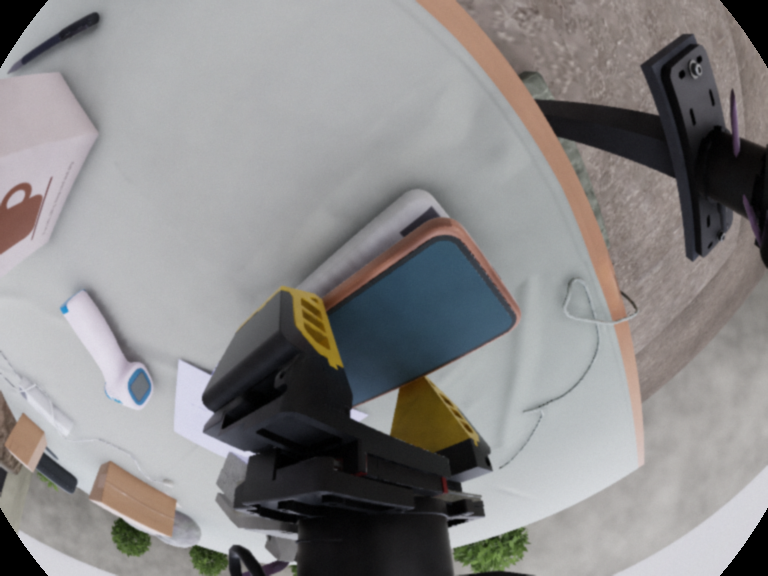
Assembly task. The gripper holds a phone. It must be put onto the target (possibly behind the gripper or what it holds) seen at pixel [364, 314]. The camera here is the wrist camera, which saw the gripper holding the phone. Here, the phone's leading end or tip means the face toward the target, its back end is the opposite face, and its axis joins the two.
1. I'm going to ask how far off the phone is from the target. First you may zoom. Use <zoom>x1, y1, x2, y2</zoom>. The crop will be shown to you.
<zoom>150, 20, 600, 470</zoom>
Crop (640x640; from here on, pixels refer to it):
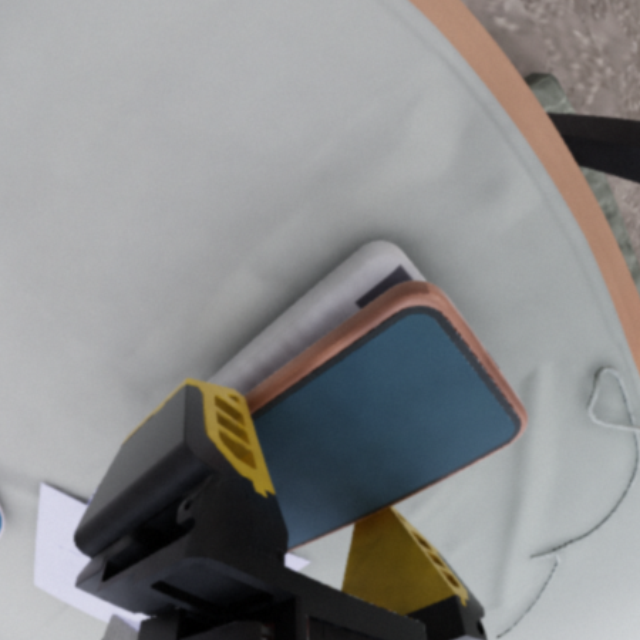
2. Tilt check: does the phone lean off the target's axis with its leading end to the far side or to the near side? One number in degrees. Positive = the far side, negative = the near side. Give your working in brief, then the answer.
If it were straight, the phone would be seen about 43° from end-on
It's seen about 50° from end-on
Its back end leans 50 - 43 = 7° to the far side, so its leading end points to the near side
=> -7
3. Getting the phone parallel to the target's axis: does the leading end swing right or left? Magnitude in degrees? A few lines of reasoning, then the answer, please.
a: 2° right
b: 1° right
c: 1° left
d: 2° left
Leading end at (307, 457)
10 mm back along its center line: (306, 477)
If it were straight, that would be at (307, 475)
The difference has a component of 0.9 px left
At about 2.59 px/mm, that's 0.9 / 2.59 = 0.3 mm
Its back end leans asin(0.3 / 10) = 2° that way, so its leading end points right
=> d
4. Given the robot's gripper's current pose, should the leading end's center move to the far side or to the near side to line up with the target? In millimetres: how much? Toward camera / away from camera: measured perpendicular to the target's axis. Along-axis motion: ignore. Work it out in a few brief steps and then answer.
Leading end at (307, 457), target at (305, 418)
Gap along the axis ≈ 14.8 mm
Pushed straight on, it lands at (307, 434)
Its miss has a component of 15.7 px to the far side
Scale that way ≈ 1.83 px/mm
Offset = 15.7 / 1.83 = 8.6 mm
=> near side, 8.6 mm
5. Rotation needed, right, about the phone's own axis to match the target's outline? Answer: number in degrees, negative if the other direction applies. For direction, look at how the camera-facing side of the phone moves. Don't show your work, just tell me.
0
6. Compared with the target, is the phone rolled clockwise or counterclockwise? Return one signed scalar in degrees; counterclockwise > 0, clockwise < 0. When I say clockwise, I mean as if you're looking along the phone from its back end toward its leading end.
0
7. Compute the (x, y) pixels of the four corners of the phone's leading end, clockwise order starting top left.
(125, 485), (421, 263), (528, 412), (249, 553)
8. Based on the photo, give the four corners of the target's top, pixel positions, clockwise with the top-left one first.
(151, 459), (393, 253), (483, 368), (250, 523)
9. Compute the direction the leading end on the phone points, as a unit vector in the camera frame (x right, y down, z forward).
[-0.02, -0.63, 0.77]
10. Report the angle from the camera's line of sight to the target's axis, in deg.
38°
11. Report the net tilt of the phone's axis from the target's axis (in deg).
6°
